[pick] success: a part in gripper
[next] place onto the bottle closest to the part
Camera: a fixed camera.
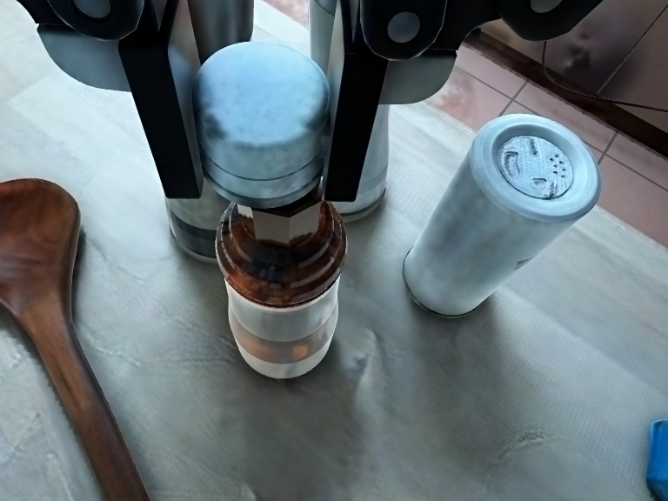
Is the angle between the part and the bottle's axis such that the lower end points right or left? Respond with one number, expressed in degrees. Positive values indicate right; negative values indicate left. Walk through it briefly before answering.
Lower end at (264, 153)
20 mm back along its center line: (261, 92)
If it were straight, that would be at (259, 89)
The difference has a component of 1.5 px right
At about 5.23 px/mm, that's 1.5 / 5.23 = 0.3 mm
Its top leans asin(0.3 / 20) = 1° that way, so its lower end points left
=> -1
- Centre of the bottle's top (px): (281, 176)
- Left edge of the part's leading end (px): (198, 153)
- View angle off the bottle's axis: 35°
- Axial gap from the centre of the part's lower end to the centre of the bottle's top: 11.0 mm
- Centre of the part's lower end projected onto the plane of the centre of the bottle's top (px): (266, 180)
